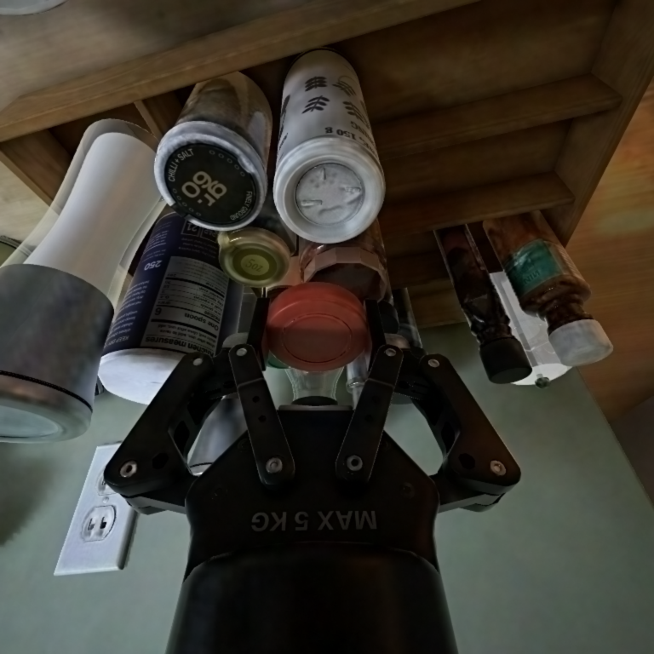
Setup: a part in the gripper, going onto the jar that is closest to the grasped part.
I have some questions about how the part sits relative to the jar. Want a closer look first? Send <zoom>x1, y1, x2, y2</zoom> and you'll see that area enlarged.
<zoom>220, 160, 440, 380</zoom>
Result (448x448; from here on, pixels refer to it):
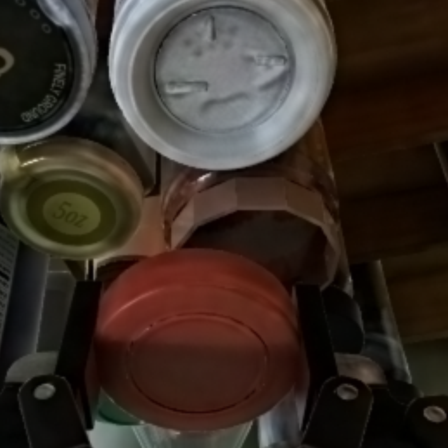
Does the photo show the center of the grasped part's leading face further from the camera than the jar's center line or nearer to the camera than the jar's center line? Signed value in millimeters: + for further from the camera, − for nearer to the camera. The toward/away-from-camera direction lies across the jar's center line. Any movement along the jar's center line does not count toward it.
4.1
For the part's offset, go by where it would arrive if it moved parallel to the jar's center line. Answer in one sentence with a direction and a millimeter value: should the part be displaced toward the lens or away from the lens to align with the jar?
It should be displaced 4.1 mm toward the lens.
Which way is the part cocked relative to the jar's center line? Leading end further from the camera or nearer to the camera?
Further
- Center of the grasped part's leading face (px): (196, 329)
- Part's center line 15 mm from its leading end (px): (197, 368)
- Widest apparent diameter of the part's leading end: 199 px
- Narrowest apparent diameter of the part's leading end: 148 px
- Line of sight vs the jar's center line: 49 deg
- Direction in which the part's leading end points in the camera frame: [-0.03, -0.69, 0.73]
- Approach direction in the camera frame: [-0.04, -0.82, 0.57]
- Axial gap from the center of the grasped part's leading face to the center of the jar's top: 17.7 mm
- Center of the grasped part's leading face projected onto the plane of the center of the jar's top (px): (195, 280)
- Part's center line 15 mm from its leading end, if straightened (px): (197, 375)
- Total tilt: 12 deg
